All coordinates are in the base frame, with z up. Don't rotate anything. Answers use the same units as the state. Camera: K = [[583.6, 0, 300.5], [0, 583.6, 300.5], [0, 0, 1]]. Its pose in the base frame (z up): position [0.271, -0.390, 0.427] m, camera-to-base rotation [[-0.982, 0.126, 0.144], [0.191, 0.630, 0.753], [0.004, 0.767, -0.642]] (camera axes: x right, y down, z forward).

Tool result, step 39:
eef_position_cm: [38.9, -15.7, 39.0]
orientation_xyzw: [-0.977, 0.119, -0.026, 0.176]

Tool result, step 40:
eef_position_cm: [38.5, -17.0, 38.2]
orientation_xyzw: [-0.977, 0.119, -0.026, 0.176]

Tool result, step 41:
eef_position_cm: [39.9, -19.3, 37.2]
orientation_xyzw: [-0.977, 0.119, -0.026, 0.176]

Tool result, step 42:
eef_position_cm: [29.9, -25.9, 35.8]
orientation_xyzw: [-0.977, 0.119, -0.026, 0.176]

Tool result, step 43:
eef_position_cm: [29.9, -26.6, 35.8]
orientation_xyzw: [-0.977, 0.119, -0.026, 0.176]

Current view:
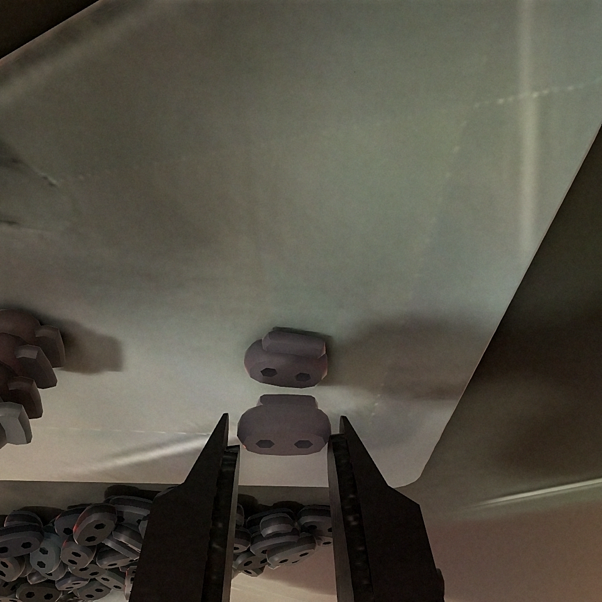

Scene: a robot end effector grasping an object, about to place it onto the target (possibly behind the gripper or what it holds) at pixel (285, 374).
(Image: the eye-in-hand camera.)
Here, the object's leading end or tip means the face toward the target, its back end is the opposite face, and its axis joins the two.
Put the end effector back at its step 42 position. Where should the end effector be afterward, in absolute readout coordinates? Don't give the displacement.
[29.9, -25.9, 35.8]
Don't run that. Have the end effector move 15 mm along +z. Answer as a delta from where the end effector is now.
[0.0, 0.0, 1.5]
